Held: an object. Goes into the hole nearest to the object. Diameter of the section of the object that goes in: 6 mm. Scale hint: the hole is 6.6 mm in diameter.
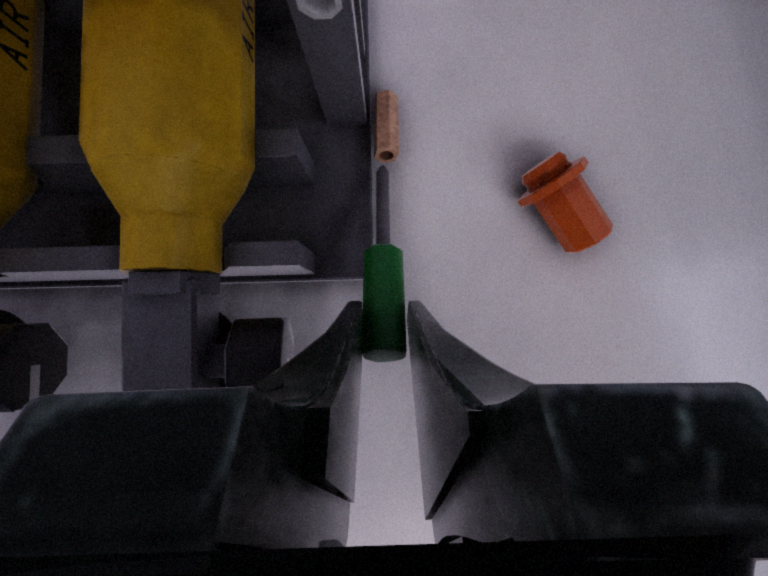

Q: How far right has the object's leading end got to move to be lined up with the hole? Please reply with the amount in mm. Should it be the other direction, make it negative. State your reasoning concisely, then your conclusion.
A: Leading end at (382, 166), hole at (386, 155)
Gap along the axis ≈ 5.0 mm
Pushed straight in, it lands at (382, 158)
Its miss has a component of 3.9 px left
Scale that way ≈ 2.08 px/mm
Offset = 3.9 / 2.08 = 1.9 mm
Final answer: +1.9
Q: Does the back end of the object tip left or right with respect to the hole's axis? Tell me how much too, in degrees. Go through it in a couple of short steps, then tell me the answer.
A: Leading end at (382, 166)
50 mm back along its center line: (383, 254)
If it were straight, that would be at (383, 264)
The difference has a component of 0.5 px right
At about 2.33 px/mm, that's 0.5 / 2.33 = 0.2 mm
Its back end leans asin(0.2 / 50) = 0° that way
Final answer: 0°
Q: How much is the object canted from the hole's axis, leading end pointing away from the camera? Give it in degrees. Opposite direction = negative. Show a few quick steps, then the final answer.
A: Leading end at (382, 166)
50 mm back along its center line: (383, 254)
If it were straight, that would be at (383, 264)
The difference has a component of 8.0 px towards the camera
At about 0.86 px/mm, that's 8.0 / 0.86 = 9.3 mm
Its back end leans asin(9.3 / 50) = 11° that way, so its leading end points away from the camera
Final answer: +11
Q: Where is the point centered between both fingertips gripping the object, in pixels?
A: (383, 298)
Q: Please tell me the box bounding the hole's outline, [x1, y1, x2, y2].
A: [379, 151, 393, 159]
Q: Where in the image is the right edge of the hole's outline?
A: (393, 155)
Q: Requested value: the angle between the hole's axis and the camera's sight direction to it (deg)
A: 53°
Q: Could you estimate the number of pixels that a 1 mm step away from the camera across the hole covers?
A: 1.3
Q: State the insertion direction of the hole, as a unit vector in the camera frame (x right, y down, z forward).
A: [-0.01, -0.95, 0.30]
